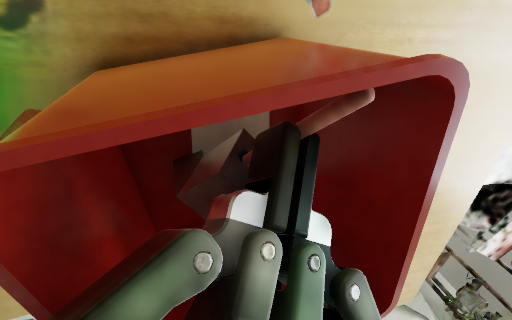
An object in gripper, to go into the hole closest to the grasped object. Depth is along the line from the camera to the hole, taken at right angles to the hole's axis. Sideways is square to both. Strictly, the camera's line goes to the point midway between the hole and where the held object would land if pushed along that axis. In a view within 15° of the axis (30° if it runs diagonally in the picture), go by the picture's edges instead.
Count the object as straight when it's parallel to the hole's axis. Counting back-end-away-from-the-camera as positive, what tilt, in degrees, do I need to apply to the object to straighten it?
11 degrees
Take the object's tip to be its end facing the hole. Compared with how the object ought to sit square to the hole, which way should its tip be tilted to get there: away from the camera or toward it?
Toward it
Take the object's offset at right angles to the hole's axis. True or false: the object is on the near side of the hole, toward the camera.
True
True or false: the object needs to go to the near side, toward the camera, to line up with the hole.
False
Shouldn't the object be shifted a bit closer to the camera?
No
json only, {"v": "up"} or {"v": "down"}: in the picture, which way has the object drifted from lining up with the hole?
{"v": "down"}
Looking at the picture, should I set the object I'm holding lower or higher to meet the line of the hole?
higher
